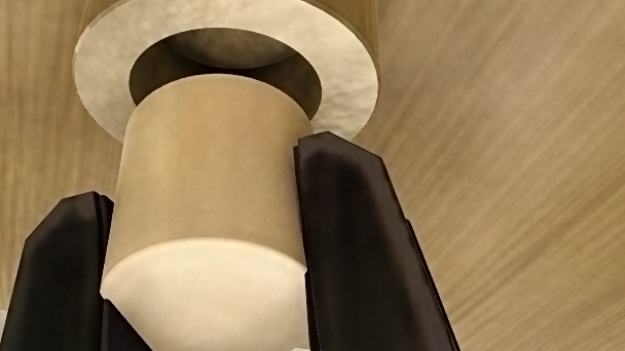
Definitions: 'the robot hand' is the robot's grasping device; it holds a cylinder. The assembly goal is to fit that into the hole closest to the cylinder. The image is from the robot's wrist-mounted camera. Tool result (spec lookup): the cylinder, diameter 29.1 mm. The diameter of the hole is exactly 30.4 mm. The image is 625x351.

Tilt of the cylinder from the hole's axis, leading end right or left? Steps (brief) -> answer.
Leading end at (219, 144)
20 mm back along its center line: (215, 248)
If it were straight, that would be at (209, 261)
The difference has a component of 4.2 px right
At about 7.23 px/mm, that's 4.2 / 7.23 = 0.6 mm
Its rear end leans asin(0.6 / 20) = 2° that way, so its leading end points left
Answer: left
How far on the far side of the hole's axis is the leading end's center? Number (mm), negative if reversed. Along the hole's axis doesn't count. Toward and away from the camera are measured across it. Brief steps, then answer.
Leading end at (219, 144), hole at (224, 93)
Gap along the axis ≈ 8.3 mm
Pushed straight in, it lands at (223, 101)
Its miss has a component of 8.3 px to the far side
Scale that way ≈ 3.85 px/mm
Offset = 8.3 / 3.85 = 2.2 mm
Answer: 2.2
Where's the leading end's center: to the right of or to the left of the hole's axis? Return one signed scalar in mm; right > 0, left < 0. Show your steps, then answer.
Leading end at (219, 144), hole at (224, 93)
Gap along the axis ≈ 8.3 mm
Pushed straight in, it lands at (223, 101)
Its miss has a component of 0.7 px left
Scale that way ≈ 6.29 px/mm
Offset = 0.7 / 6.29 = 0.1 mm
Answer: -0.1
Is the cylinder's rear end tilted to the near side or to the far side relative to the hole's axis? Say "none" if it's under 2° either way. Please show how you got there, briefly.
If it were straight, the cylinder would be seen about 56° from end-on
It's seen about 46° from end-on
Its rear end leans 56 - 46 = 10° to the near side, so its leading end points to the far side
Answer: near side
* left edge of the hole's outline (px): (128, 85)
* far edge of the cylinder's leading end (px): (215, 204)
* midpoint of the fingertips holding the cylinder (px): (215, 201)
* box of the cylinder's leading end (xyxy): [125, 73, 314, 204]
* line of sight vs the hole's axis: 52°
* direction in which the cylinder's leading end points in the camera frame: [0.03, -0.71, 0.71]
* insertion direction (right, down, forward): [0.07, -0.81, 0.58]
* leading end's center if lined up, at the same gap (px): (221, 136)
